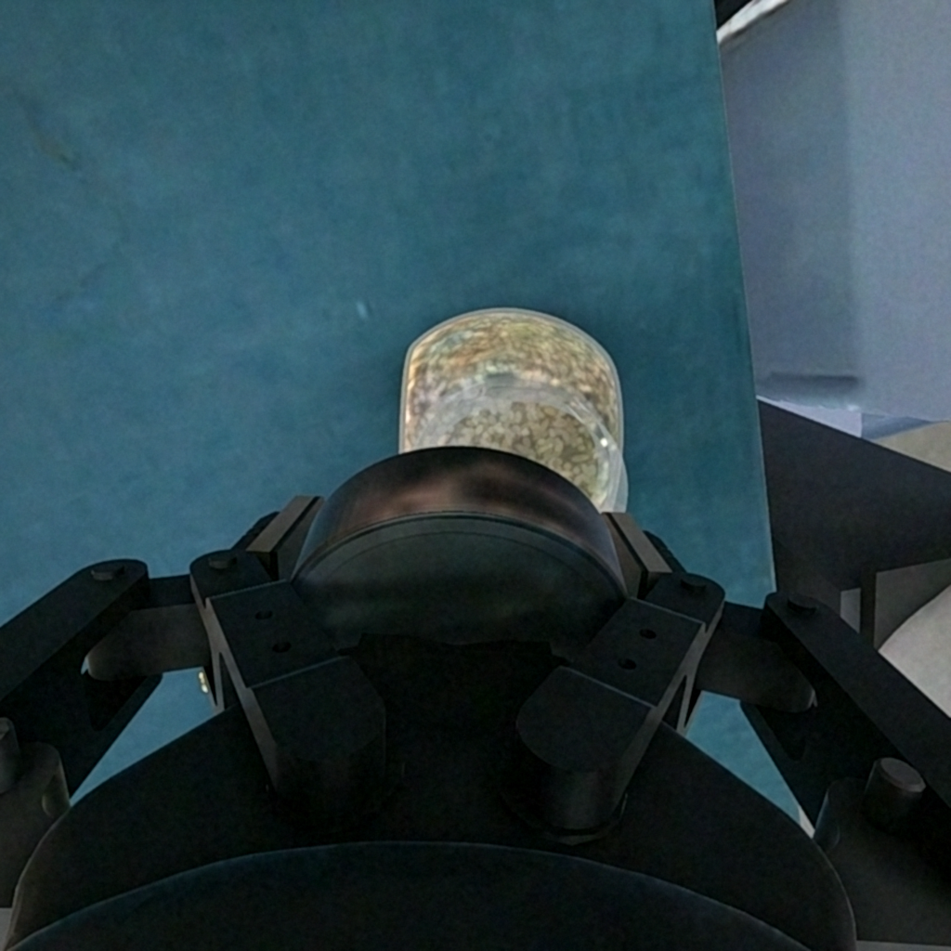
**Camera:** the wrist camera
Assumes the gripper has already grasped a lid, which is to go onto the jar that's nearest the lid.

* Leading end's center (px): (460, 574)
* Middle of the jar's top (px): (517, 500)
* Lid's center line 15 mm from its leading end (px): (458, 629)
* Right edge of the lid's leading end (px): (614, 562)
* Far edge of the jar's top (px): (527, 596)
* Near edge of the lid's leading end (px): (434, 444)
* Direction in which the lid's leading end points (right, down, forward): [0.01, -0.55, 0.83]
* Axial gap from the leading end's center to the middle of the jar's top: 34.5 mm
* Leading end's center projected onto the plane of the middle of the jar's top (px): (460, 512)
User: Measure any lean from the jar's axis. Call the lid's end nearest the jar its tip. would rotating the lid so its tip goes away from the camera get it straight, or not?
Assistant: yes
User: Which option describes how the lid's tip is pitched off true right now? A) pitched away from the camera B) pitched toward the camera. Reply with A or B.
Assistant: B
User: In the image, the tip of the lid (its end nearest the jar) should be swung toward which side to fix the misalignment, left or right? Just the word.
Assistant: left
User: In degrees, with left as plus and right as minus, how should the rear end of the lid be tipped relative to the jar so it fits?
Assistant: -3.5°
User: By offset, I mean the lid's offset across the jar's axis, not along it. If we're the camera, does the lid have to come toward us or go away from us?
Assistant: toward us
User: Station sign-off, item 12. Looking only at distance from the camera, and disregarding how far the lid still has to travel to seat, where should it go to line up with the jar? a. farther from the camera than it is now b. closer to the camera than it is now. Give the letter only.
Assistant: b
